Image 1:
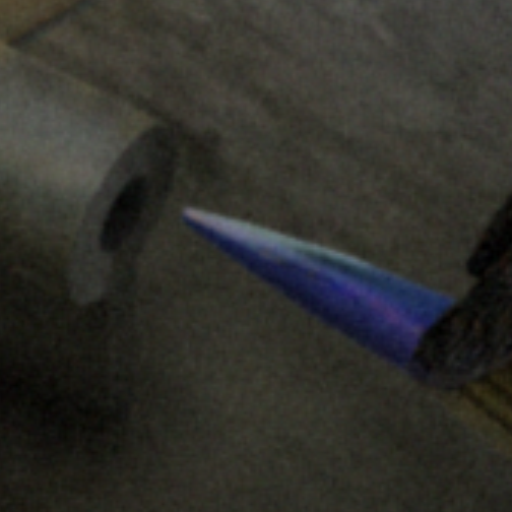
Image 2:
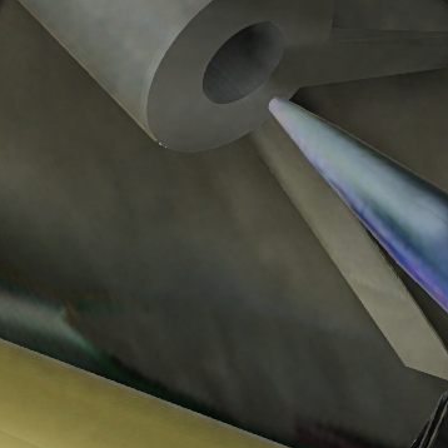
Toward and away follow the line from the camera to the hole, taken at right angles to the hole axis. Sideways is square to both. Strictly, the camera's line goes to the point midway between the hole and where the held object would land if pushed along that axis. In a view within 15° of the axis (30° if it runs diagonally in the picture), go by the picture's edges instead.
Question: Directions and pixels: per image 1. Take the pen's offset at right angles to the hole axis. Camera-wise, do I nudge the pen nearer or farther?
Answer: farther
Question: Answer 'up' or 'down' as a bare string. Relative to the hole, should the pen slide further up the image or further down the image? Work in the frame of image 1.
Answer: down
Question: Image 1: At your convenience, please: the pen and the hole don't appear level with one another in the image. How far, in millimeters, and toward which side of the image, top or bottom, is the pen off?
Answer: Toward the top, 3 mm
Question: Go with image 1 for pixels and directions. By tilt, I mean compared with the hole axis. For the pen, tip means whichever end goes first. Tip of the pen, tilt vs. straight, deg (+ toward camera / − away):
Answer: 4.0°
